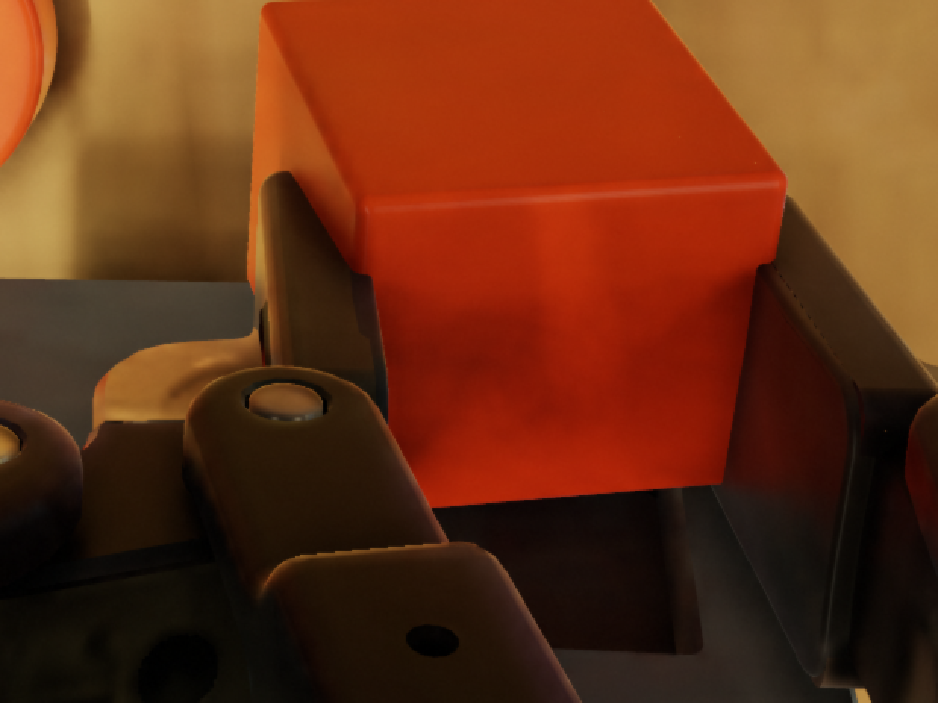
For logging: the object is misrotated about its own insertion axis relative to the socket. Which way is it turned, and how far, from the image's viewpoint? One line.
counterclockwise 15.2 degrees
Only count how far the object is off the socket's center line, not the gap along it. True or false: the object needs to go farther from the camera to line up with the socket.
False
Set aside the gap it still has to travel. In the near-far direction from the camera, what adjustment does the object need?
Move it nearer the camera.
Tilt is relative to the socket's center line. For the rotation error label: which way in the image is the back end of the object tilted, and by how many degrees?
Right, 4.5°
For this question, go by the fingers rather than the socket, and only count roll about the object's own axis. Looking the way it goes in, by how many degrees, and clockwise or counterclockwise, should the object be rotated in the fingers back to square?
It should be rotated 9.3° clockwise back to square.
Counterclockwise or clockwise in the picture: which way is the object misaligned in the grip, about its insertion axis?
counterclockwise
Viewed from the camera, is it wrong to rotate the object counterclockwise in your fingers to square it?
Yes
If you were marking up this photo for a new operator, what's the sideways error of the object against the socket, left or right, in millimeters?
Right, 1 mm
